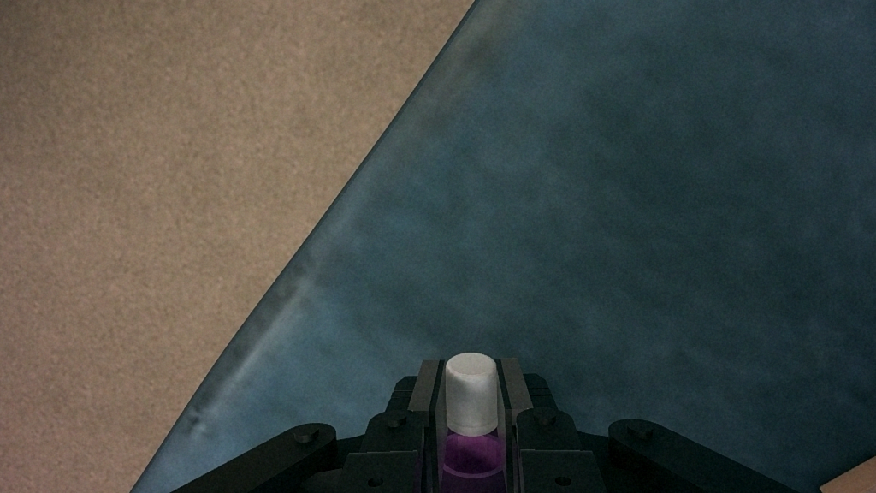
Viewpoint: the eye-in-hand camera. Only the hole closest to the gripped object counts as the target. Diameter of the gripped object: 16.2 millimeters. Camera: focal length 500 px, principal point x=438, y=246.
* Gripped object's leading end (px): x=472, y=418
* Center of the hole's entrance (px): x=472, y=452
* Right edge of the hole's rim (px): x=504, y=453
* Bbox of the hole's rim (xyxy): [439, 434, 504, 474]
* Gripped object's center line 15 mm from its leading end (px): x=471, y=375
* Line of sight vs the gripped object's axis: 53.5°
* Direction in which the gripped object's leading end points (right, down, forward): [0.03, 0.95, 0.30]
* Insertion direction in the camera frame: [0.02, 0.98, 0.21]
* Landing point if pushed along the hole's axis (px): x=472, y=460
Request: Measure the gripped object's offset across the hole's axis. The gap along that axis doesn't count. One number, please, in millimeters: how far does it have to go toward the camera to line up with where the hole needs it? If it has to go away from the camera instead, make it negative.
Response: -3.5 mm
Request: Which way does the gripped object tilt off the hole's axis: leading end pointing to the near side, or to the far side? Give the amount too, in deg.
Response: Far side, 5.5°
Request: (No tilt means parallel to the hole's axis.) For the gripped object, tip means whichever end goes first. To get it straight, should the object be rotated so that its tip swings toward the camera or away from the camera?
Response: Toward the camera
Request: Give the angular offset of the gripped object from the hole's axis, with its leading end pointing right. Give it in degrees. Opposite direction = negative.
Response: 0.5
